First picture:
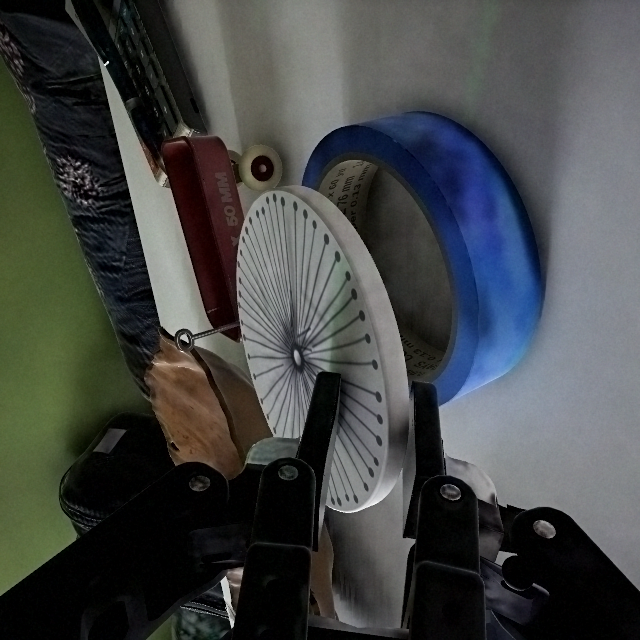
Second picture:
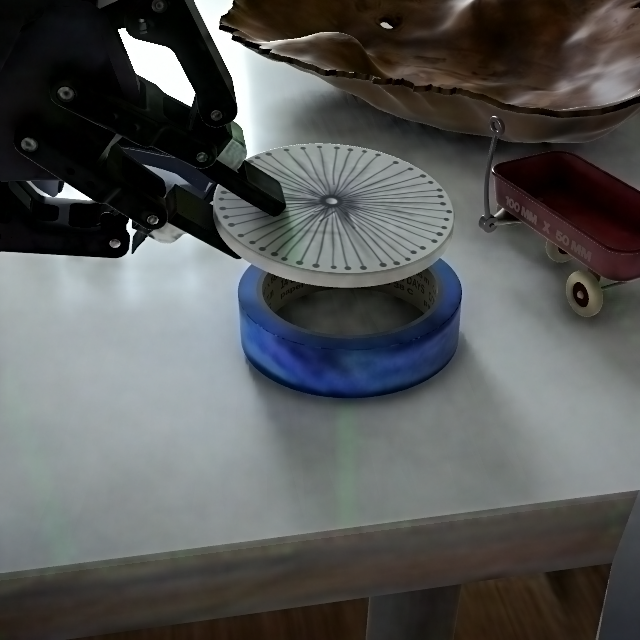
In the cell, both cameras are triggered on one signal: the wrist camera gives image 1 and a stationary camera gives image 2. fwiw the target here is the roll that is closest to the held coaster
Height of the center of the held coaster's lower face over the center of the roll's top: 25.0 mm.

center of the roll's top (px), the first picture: [372, 274]
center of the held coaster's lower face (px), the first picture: [317, 347]
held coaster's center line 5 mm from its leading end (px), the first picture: [303, 350]
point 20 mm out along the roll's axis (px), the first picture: [321, 293]
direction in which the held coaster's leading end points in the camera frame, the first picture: [0.88, -0.21, 0.43]
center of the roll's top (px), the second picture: [349, 286]
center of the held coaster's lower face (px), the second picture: [333, 217]
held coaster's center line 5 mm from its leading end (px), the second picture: [334, 207]
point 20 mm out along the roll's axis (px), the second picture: [349, 245]
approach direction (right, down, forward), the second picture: [0.01, 0.83, 0.55]
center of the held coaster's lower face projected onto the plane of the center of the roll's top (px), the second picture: [333, 267]
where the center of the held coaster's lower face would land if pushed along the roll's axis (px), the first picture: [379, 321]

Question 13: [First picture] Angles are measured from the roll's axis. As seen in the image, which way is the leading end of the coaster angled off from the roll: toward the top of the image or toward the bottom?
bottom

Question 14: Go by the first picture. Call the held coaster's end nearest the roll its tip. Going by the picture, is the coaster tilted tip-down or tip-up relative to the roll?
tip-down

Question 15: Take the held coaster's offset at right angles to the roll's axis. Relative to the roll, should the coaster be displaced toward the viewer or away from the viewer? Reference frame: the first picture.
Toward the viewer

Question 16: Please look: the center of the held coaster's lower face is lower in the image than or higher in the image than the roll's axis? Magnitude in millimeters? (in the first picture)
15.6 mm lower
